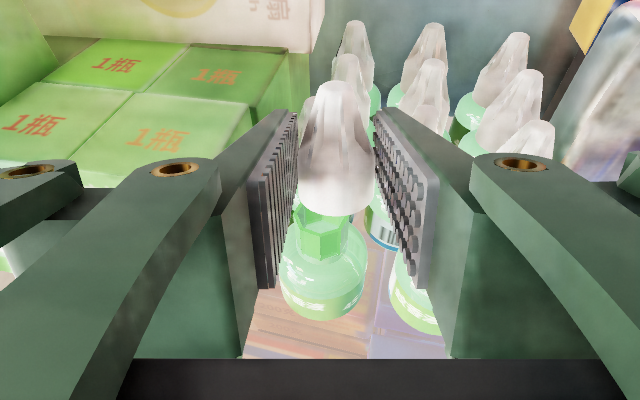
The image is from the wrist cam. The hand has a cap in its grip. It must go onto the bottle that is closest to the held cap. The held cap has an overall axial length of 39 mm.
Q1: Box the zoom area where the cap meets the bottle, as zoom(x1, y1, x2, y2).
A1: zoom(170, 40, 440, 310)
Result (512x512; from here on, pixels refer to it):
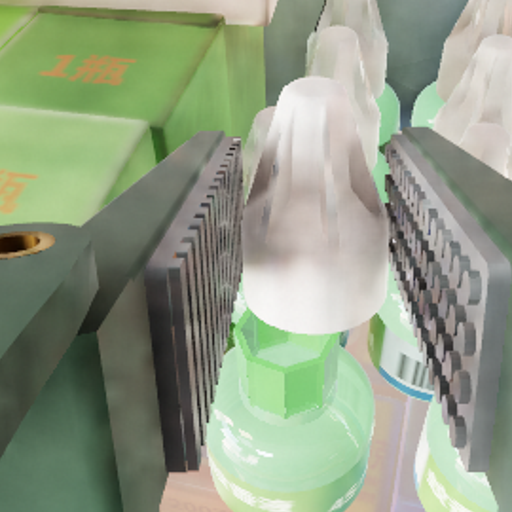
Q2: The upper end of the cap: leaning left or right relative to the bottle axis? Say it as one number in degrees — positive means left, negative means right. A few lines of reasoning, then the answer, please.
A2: Bottom at (314, 287)
30 mm back along its center line: (314, 141)
If it were straight, that would be at (319, 156)
The difference has a component of 4.3 px left
At about 6.29 px/mm, that's 4.3 / 6.29 = 0.7 mm
Its upper end leans asin(0.7 / 30) = 1° that way, so its bottom points right
Final answer: 1
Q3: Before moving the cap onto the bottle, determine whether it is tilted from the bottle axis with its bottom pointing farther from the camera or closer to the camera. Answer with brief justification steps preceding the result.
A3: If it were straight, the cap would be seen about 43° from end-on
It's seen about 52° from end-on
Its upper end leans 52 - 43 = 9° farther from the camera, so its bottom points closer to the camera
Final answer: closer
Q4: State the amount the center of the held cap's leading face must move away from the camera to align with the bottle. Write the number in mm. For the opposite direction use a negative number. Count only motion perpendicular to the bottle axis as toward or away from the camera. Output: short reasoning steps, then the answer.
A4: Bottom at (314, 287), bottle at (287, 330)
Gap along the axis ≈ 11.9 mm
Pushed straight on, it lands at (313, 328)
Its miss has a component of 2.4 px farther from the camera
Scale that way ≈ 3.79 px/mm
Offset = 2.4 / 3.79 = 0.6 mm
Final answer: -0.6
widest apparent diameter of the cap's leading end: 142 px
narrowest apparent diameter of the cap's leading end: 88 px
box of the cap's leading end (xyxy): [244, 247, 386, 335]
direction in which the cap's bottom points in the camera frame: [0.03, 0.77, 0.63]
